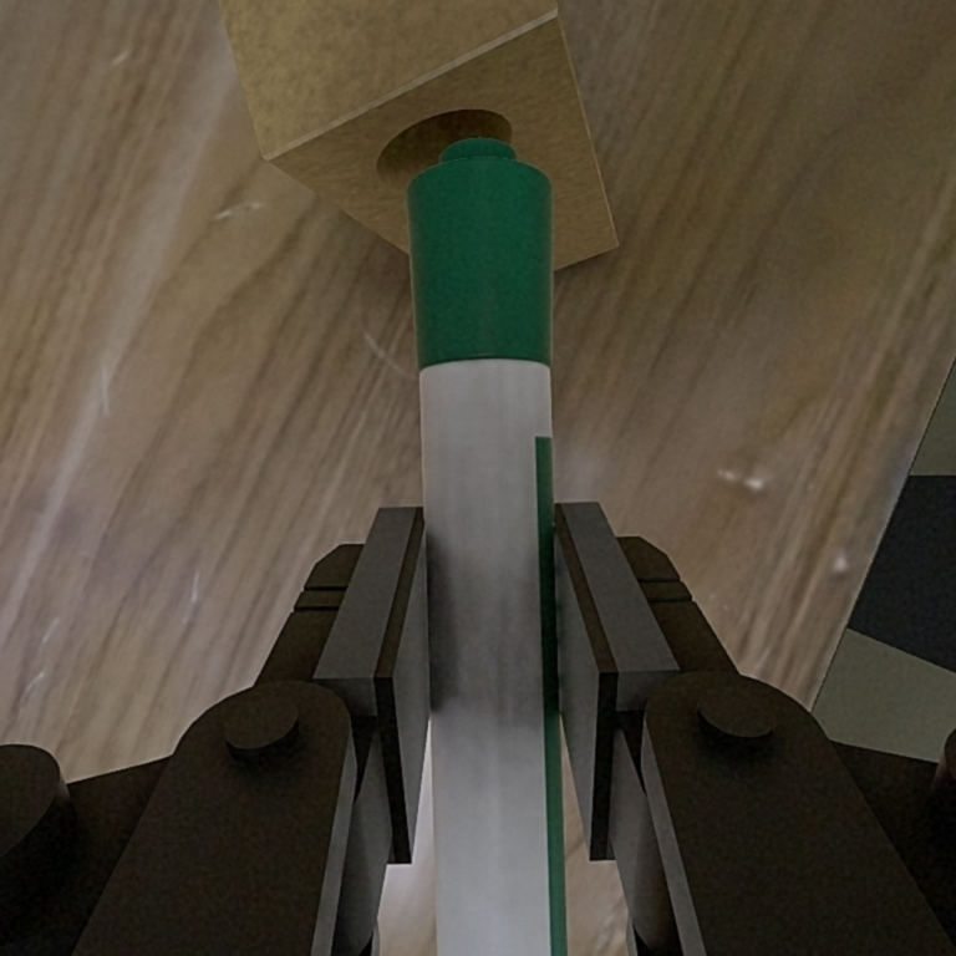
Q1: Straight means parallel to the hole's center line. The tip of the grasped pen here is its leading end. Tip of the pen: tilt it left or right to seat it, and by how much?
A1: Left by 14°

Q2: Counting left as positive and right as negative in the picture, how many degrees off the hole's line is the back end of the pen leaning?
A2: 14°

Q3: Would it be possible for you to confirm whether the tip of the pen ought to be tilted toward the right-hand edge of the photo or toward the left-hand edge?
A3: It ought to be tilted toward the left-hand edge.

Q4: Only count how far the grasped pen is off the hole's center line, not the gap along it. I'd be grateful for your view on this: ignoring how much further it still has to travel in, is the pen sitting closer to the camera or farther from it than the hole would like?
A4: closer

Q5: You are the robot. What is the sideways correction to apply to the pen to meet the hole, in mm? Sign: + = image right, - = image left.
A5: -4.2 mm

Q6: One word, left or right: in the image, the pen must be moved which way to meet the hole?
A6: left
